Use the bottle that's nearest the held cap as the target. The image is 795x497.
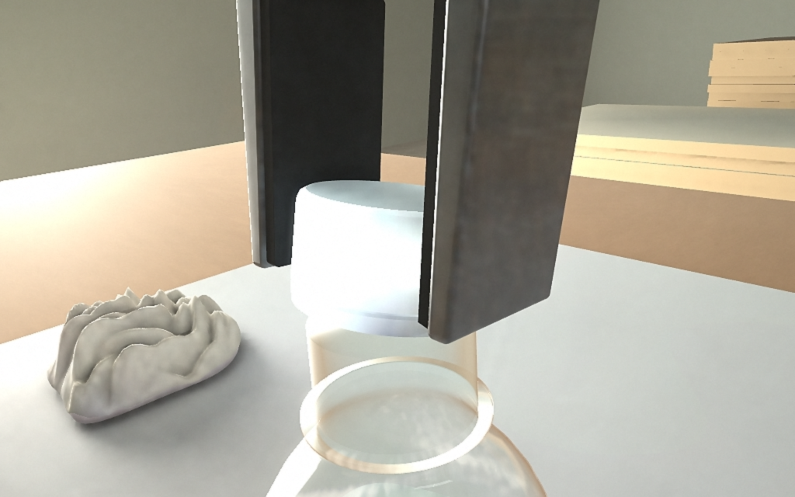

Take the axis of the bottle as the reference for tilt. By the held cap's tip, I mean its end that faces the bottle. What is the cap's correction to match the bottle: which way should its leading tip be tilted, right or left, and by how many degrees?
Right, 8.8 degrees

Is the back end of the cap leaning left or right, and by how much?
Right, 8.8°

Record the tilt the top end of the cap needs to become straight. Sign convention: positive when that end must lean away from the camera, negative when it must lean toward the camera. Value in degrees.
-4.8°

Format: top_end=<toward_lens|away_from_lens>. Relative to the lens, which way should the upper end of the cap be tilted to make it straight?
top_end=toward_lens

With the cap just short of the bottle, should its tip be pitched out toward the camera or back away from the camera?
Back away from the camera
